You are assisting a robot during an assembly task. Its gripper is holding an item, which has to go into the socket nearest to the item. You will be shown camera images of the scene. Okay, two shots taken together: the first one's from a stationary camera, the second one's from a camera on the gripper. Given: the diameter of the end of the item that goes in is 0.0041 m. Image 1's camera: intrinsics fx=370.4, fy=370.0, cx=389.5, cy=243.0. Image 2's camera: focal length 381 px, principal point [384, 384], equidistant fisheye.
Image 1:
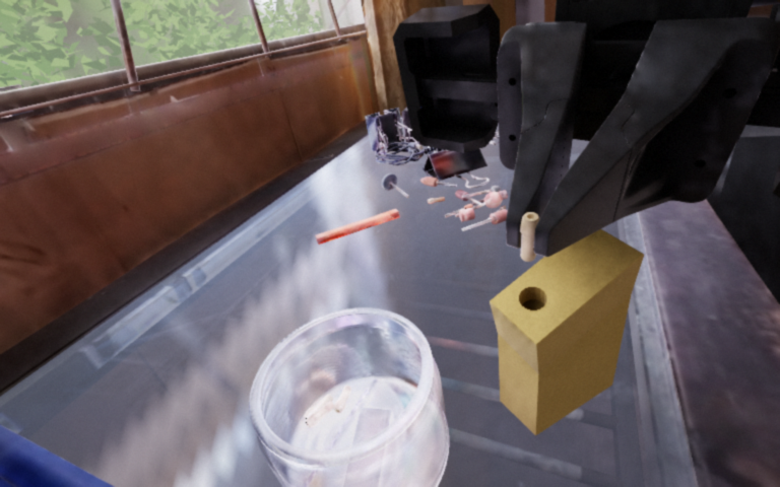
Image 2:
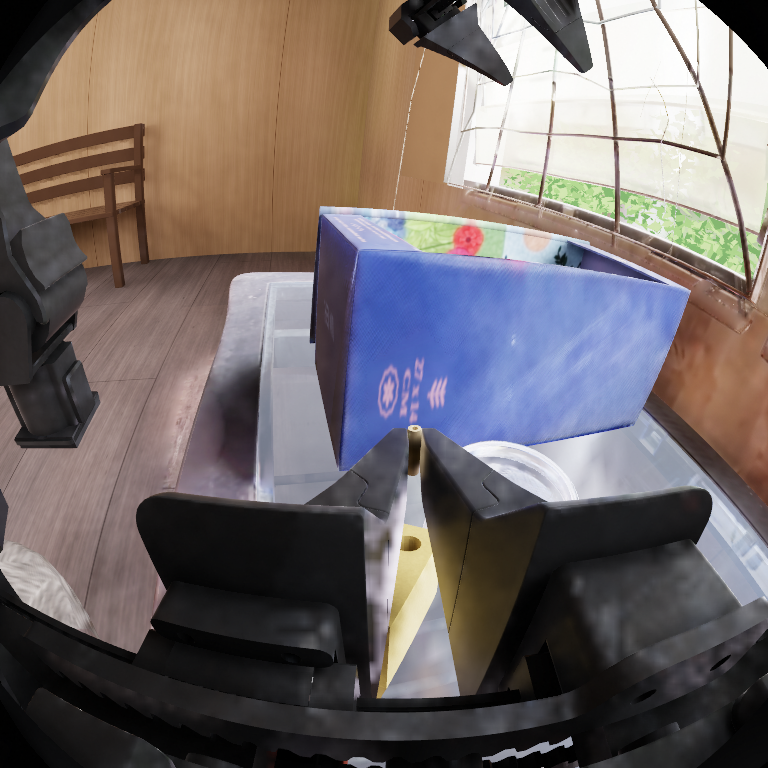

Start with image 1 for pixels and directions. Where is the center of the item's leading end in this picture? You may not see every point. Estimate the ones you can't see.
[527, 257]
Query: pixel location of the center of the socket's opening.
[532, 298]
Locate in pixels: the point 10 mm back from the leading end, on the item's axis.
[529, 231]
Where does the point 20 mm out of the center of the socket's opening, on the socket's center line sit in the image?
[530, 266]
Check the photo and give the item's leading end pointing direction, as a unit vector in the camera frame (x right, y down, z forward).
[0.20, 0.72, 0.66]
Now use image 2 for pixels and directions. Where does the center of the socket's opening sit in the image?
[407, 543]
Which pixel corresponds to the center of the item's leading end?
[412, 472]
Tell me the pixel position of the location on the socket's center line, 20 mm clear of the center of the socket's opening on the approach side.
[410, 490]
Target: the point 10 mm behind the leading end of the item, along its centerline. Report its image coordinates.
[413, 444]
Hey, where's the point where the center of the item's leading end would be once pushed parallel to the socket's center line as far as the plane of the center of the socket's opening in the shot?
[408, 542]
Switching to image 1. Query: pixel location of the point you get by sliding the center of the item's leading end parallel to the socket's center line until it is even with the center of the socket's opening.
[531, 299]
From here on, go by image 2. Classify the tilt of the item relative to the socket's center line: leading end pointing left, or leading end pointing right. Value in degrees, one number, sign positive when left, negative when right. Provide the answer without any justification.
0
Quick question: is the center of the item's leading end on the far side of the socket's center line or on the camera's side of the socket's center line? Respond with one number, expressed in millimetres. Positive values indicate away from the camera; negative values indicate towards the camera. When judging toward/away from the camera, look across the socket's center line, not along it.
1
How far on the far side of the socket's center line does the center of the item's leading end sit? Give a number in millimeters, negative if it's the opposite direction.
1
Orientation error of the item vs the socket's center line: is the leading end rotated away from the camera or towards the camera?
away
